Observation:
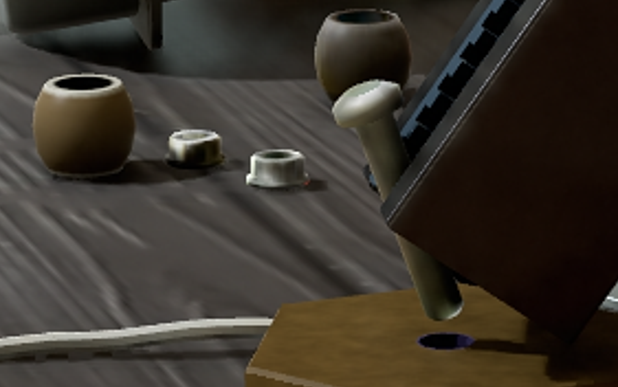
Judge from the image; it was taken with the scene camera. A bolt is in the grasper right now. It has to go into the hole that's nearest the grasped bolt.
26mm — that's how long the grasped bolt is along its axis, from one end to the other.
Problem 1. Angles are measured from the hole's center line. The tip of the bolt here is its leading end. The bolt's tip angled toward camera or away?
away
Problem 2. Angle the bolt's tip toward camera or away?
toward
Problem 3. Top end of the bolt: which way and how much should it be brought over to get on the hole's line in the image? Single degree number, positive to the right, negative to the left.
19.3°
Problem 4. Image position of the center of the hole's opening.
(445, 341)
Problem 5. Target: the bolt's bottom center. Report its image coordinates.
(447, 314)
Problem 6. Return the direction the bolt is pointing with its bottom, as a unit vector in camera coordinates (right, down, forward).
[0.35, 0.91, 0.21]
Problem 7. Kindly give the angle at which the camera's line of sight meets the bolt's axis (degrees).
71.0
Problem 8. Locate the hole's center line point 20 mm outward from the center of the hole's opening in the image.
(444, 155)
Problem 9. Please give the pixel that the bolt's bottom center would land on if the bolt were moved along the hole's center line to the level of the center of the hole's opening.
(447, 342)
